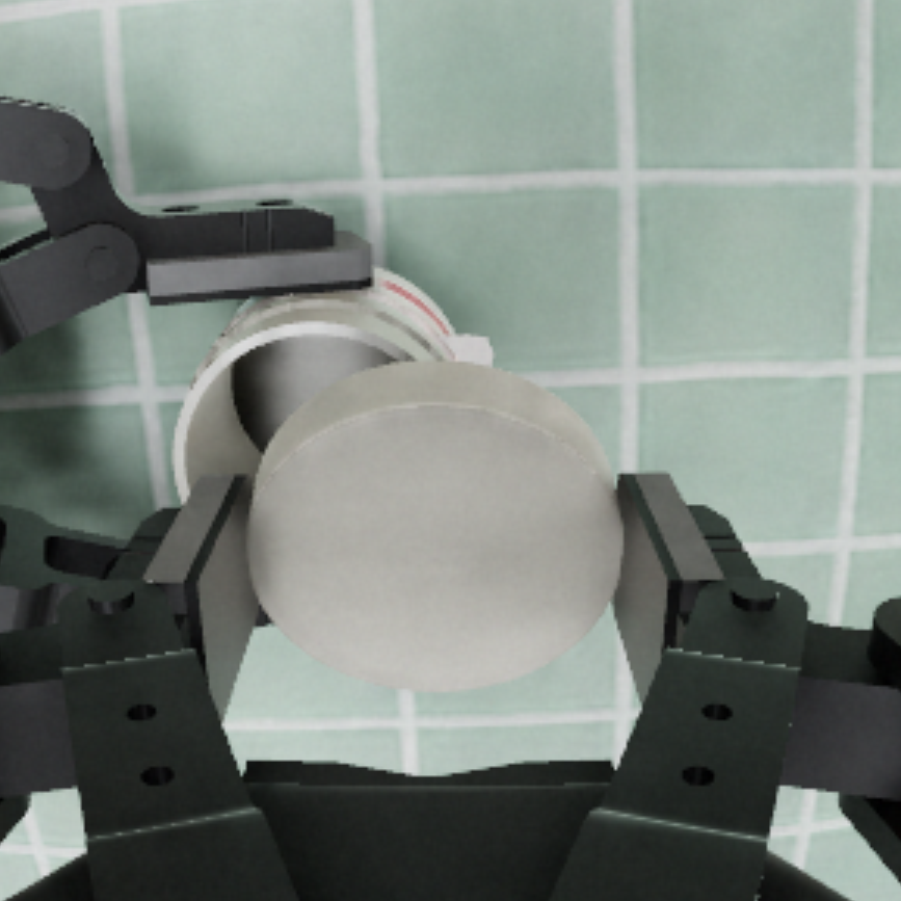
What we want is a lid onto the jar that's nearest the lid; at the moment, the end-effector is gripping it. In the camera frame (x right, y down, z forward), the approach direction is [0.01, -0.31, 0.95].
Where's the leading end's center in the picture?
x=435, y=514
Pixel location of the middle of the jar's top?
x=318, y=467
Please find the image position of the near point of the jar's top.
x=335, y=322
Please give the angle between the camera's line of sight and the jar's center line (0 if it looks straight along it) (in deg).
22°
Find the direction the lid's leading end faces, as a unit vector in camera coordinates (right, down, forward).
[0.01, -0.55, 0.83]
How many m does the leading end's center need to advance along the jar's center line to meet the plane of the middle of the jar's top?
0.010 m
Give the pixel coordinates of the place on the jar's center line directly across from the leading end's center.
x=311, y=491
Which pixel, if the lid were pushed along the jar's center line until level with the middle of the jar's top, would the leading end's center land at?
x=434, y=489
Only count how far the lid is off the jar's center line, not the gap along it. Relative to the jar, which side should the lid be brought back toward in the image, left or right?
Left
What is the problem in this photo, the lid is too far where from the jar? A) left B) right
B
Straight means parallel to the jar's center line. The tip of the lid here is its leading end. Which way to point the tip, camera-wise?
Away from the camera.
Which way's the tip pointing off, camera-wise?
Toward the camera.
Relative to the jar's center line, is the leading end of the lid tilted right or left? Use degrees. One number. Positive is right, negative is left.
-2
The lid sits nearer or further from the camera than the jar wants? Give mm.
Further, 1 mm.
